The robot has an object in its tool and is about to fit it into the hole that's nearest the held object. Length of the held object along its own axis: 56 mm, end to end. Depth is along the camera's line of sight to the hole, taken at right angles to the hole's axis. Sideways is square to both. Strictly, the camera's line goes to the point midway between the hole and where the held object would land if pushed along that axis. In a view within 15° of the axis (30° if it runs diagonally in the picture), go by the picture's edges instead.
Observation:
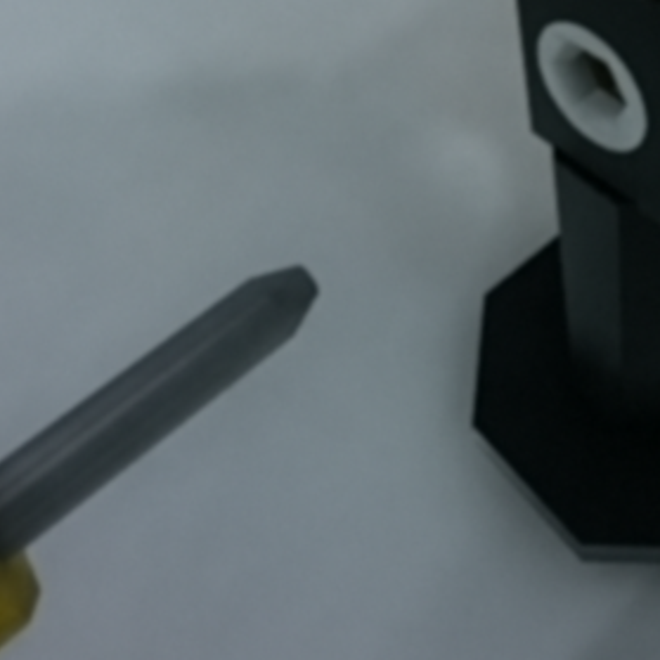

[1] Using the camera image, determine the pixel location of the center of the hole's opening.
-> (589, 87)
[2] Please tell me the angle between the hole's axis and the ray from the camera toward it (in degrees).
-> 59
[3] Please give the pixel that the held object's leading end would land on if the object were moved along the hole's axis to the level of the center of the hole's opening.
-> (559, 99)
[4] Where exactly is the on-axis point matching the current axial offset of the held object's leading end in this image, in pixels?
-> (325, 277)
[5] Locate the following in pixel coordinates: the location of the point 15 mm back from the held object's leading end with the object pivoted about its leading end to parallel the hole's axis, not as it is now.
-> (147, 393)
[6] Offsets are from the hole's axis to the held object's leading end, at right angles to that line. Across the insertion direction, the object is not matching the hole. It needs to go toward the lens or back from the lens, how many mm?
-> Toward the lens, 6.2 mm.
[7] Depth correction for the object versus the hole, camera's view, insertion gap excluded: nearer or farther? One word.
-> nearer
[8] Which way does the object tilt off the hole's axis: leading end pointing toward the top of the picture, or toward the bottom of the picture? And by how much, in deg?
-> 2° up
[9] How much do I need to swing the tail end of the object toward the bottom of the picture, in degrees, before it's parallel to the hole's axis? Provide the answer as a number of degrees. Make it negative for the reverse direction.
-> -2
